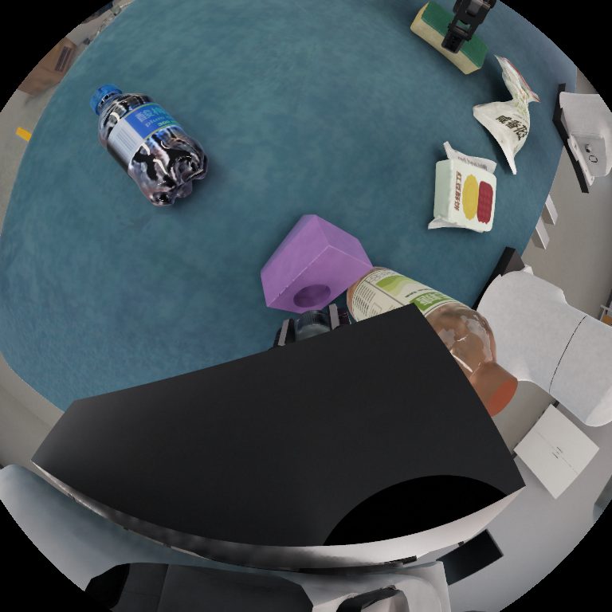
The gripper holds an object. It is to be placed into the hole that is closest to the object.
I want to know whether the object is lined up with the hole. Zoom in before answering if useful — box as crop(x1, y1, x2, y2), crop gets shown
crop(240, 230, 340, 330)
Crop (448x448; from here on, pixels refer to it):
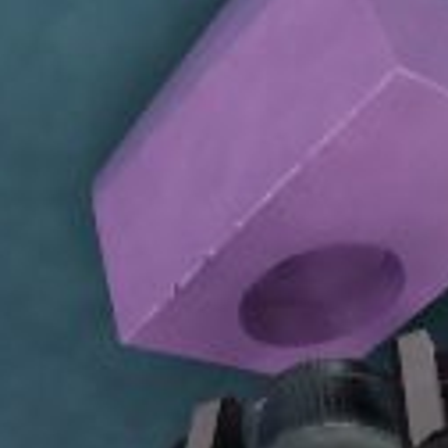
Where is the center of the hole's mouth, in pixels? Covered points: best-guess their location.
(323, 297)
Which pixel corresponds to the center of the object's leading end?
(330, 422)
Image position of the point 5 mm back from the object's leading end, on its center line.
(332, 442)
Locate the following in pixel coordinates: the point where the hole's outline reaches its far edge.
(335, 339)
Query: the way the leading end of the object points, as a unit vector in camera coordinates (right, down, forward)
[-0.05, -0.64, 0.77]
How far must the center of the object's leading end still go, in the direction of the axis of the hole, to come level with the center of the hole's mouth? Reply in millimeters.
21.1 mm
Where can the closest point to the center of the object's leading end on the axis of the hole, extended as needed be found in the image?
(355, 396)
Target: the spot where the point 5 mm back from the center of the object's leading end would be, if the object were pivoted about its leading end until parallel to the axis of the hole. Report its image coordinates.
(337, 447)
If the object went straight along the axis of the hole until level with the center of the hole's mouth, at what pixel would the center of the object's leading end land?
(300, 325)
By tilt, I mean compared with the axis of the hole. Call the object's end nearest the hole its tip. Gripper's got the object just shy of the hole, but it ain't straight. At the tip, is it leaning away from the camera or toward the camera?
Away
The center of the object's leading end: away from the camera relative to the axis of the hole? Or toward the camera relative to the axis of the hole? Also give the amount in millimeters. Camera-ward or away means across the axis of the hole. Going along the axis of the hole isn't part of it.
away, 6.9 mm
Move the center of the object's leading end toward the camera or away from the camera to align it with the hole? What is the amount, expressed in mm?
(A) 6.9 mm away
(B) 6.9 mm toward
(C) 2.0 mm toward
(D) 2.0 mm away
B
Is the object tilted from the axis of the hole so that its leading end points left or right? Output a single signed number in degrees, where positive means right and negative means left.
7
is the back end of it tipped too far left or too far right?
left
